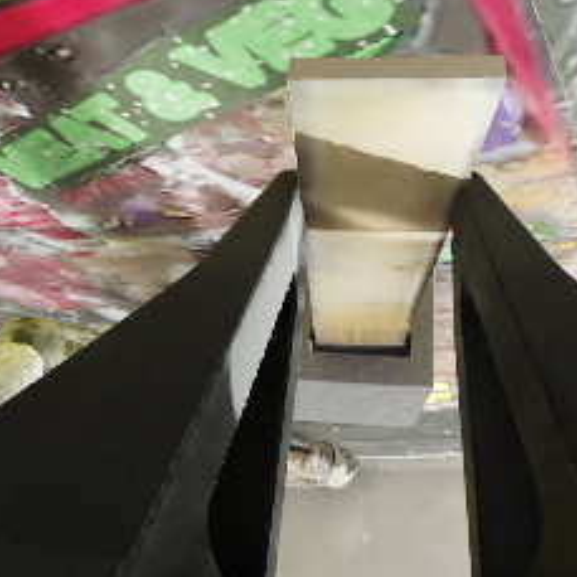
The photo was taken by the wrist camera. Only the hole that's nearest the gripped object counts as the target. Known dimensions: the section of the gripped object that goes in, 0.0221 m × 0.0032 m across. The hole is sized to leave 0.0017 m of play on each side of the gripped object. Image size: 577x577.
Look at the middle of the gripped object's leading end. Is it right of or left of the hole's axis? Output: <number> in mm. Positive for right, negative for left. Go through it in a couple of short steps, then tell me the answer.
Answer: Leading end at [359, 339], hole at [360, 342]
Gap along the axis ≈ 2.5 mm
Pushed straight in, it lands at [358, 342]
Its miss has a component of 1.4 px left
Scale that way ≈ 3.97 px/mm
Offset = 1.4 / 3.97 = 0.4 mm
Answer: -0.4
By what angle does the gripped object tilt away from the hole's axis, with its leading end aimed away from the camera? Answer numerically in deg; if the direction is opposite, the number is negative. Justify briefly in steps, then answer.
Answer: Leading end at [359, 339]
50 mm back along its center line: [365, 285]
If it were straight, that would be at [371, 260]
The difference has a component of 25.3 px toward the camera
At about 4.72 px/mm, that's 25.3 / 4.72 = 5.4 mm
Its tail end leans asin(5.4 / 50) = 6° that way, so its leading end points away from the camera
Answer: +6
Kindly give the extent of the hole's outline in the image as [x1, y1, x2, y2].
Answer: [308, 326, 411, 357]
